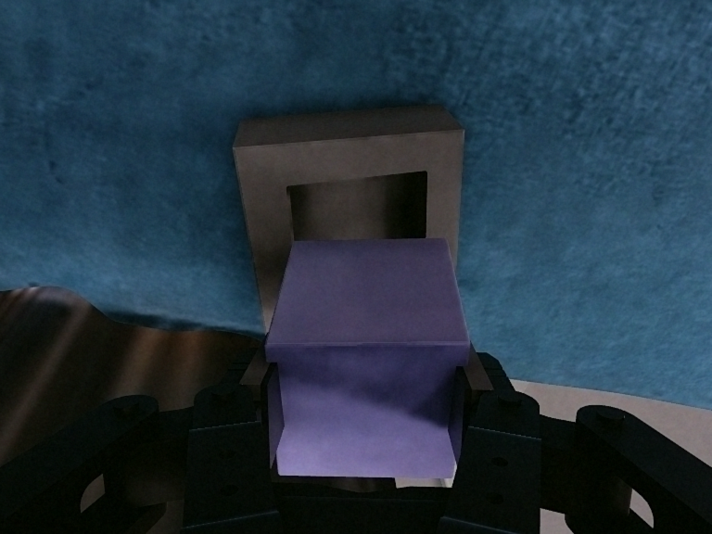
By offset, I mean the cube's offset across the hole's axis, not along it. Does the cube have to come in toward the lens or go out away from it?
in
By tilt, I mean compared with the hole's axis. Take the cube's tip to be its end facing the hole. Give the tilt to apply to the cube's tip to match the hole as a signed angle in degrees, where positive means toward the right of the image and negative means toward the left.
-8.0°
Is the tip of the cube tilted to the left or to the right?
The tip is tilted to the right.
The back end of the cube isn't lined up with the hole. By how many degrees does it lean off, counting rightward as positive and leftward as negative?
-8.0°
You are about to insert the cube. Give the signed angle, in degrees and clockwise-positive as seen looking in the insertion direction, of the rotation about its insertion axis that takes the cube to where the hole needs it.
-1.8°
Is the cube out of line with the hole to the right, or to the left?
left
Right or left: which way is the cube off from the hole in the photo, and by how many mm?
Left, 1 mm
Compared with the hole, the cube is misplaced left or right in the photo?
Left
